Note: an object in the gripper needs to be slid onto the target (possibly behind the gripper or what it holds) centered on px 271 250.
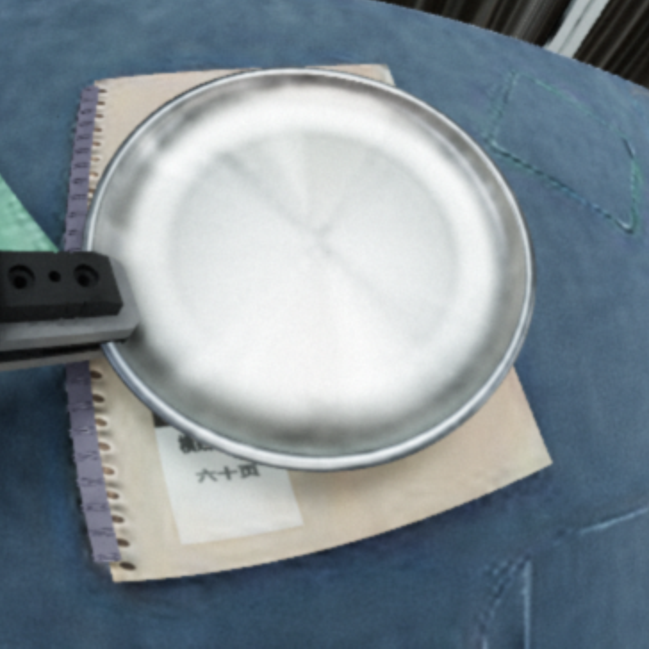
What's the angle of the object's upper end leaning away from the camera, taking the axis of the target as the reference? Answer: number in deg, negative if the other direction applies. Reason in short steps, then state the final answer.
Bottom at (317, 240)
10 mm back along its center line: (321, 223)
If it were straight, that would be at (323, 223)
The difference has a component of 0.0 px towards the camera
At about 2.84 px/mm, that's 0.0 / 2.84 = 0.0 mm
Its upper end leans asin(0.0 / 10) = 0° that way
So: 0
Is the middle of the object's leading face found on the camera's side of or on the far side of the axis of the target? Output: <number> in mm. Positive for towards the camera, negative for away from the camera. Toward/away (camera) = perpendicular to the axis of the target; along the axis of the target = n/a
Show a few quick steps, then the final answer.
Bottom at (317, 240), target at (271, 250)
Gap along the axis ≈ 19.4 mm
Pushed straight on, it lands at (308, 268)
Its miss has a component of 9.9 px towards the camera
Scale that way ≈ 2.52 px/mm
Offset = 9.9 / 2.52 = 3.9 mm
So: 3.9
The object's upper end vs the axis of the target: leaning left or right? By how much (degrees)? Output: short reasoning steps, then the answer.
Bottom at (317, 240)
10 mm back along its center line: (321, 223)
If it were straight, that would be at (323, 223)
The difference has a component of 2.0 px left
At about 3.42 px/mm, that's 2.0 / 3.42 = 0.6 mm
Its upper end leans asin(0.6 / 10) = 3° that way, so its bottom points right
So: 3 degrees left
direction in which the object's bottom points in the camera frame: [-0.17, 0.55, 0.82]
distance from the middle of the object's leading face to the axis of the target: 14.5 mm
